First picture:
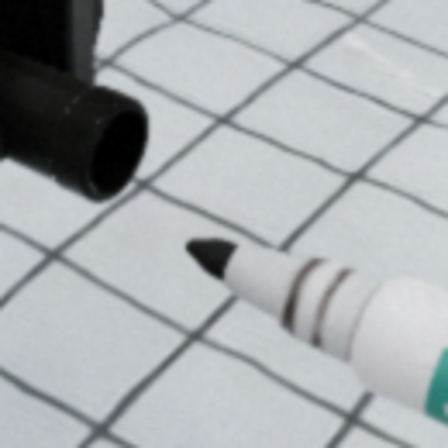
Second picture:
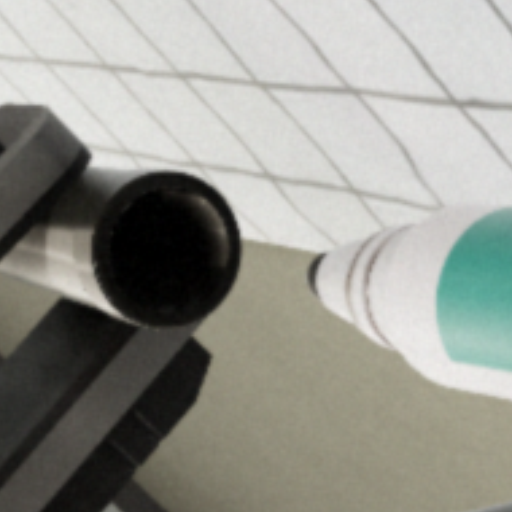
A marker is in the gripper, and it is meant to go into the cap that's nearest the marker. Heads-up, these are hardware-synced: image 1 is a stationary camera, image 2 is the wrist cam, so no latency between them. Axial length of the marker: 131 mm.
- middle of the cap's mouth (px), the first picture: (118, 152)
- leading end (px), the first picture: (188, 244)
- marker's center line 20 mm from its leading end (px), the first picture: (312, 299)
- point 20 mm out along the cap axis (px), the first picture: (232, 201)
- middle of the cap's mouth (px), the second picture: (170, 250)
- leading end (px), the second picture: (312, 274)
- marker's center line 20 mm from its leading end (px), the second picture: (406, 287)
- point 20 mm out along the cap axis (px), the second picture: (250, 267)
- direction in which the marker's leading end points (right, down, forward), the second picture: [-0.52, -0.09, 0.85]
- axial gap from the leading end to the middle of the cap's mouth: 16.9 mm
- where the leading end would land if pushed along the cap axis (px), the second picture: (241, 260)
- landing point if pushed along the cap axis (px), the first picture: (92, 200)

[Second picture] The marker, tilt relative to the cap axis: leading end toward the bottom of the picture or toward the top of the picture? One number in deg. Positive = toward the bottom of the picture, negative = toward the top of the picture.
2

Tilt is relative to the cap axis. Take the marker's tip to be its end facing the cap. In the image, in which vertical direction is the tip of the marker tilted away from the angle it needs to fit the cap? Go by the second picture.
Down

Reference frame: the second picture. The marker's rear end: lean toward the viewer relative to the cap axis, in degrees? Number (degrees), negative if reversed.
0

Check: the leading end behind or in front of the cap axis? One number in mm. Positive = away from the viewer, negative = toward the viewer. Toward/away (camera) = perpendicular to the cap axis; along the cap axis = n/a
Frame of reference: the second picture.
7.9

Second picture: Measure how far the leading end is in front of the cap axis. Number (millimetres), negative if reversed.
-7.9

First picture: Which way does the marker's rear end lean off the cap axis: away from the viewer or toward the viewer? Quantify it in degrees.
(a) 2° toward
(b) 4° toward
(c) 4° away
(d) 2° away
d

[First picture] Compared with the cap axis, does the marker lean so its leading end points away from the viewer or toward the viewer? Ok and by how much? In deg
2° toward

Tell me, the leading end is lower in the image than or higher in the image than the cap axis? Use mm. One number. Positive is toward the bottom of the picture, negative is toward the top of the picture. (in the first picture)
7.8

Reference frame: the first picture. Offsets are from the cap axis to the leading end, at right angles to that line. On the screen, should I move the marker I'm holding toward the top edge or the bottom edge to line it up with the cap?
top
